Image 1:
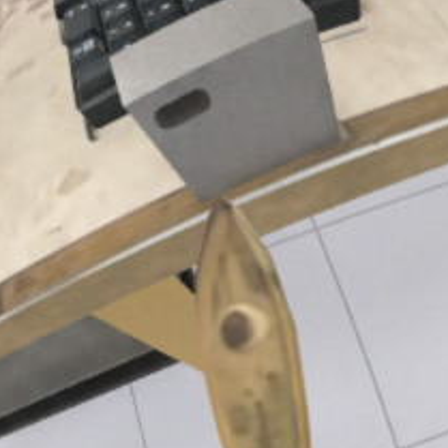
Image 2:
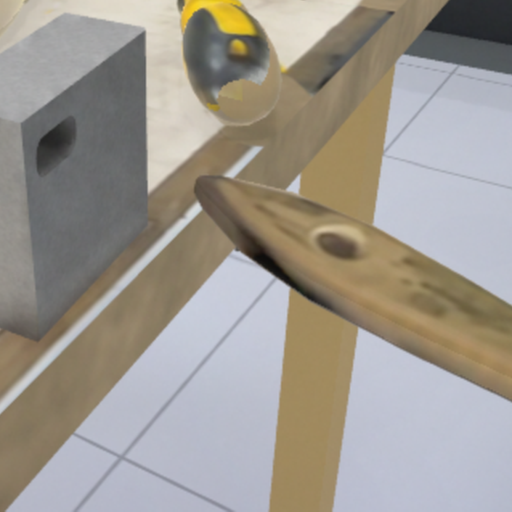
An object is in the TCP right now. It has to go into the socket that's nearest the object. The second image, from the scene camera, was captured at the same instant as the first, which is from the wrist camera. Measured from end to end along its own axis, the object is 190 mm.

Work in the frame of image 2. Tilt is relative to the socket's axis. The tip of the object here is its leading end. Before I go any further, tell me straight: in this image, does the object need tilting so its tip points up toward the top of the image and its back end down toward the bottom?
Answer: No
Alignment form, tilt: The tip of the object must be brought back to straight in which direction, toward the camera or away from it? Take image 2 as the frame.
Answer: The tip must be brought back 6° toward the camera.
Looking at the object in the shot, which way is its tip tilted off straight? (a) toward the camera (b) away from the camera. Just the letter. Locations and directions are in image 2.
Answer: b
